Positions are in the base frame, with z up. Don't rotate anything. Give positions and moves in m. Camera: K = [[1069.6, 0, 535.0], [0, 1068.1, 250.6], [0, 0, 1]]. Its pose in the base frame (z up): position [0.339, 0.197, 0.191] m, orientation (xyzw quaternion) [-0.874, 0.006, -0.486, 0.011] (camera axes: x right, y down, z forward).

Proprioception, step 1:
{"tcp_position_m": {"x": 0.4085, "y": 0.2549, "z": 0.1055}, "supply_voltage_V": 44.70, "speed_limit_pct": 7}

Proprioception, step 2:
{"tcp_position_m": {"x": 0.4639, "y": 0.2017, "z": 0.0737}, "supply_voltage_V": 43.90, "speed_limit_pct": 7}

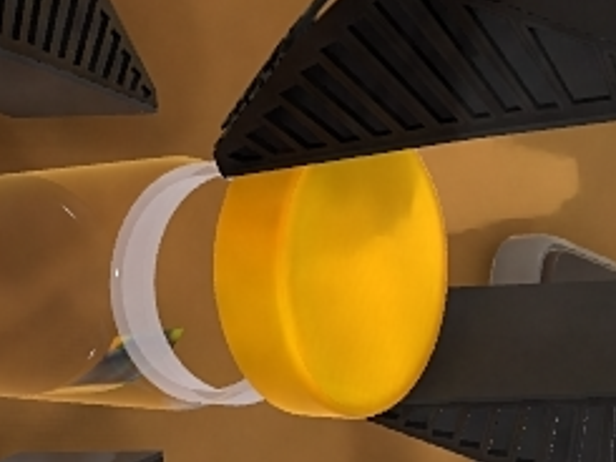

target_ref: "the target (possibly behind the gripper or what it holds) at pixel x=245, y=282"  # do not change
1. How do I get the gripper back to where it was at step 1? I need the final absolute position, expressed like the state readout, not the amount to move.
{"x": 0.4085, "y": 0.2549, "z": 0.1055}

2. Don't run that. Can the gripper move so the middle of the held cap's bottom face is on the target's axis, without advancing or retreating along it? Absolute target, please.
{"x": 0.4637, "y": 0.1994, "z": 0.0737}
